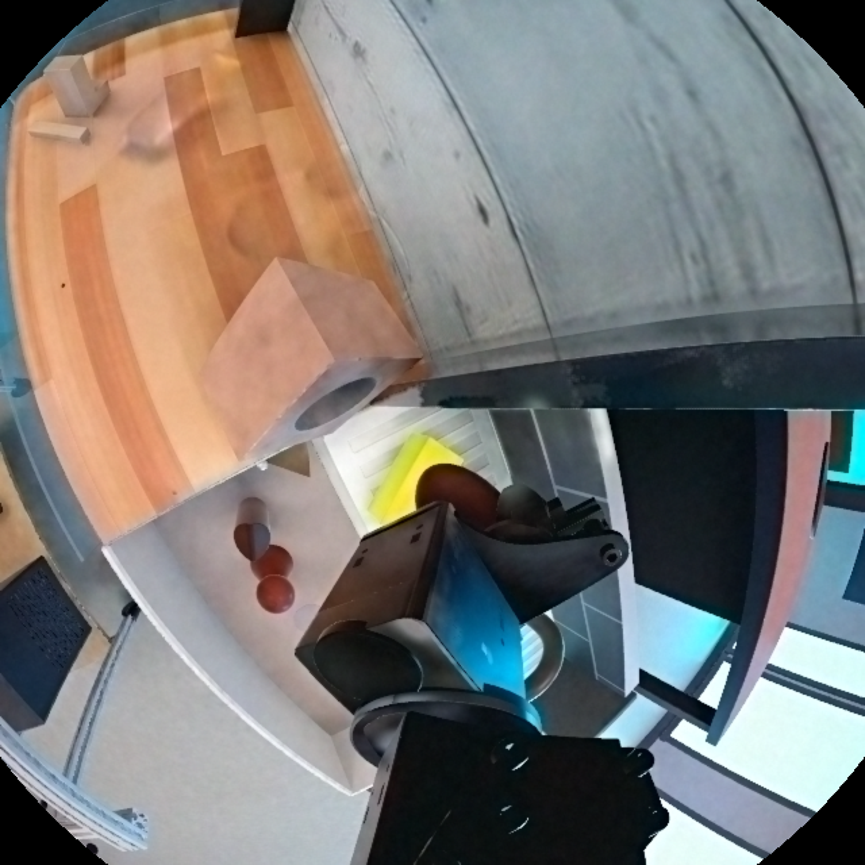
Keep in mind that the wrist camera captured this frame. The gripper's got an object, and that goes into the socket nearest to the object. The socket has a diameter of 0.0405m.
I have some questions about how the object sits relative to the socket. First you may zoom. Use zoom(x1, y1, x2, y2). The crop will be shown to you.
zoom(240, 320, 530, 610)
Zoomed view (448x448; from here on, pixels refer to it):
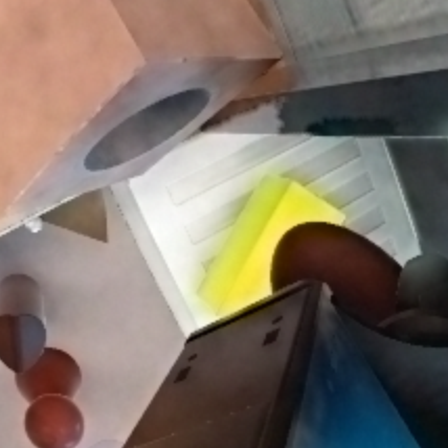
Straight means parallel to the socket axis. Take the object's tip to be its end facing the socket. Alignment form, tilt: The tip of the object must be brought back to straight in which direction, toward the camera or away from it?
The tip must be brought back 10° away from the camera.
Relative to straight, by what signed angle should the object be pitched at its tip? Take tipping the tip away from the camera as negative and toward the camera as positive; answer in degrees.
-10°
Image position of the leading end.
(289, 229)
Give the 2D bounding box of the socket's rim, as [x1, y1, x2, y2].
[83, 88, 210, 170]
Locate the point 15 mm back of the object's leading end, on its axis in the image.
(321, 273)
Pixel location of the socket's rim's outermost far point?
(160, 144)
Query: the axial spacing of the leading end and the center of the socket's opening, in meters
0.0435
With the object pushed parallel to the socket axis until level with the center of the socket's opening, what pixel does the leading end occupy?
(205, 95)
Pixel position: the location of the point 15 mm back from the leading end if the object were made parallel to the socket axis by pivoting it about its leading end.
(319, 276)
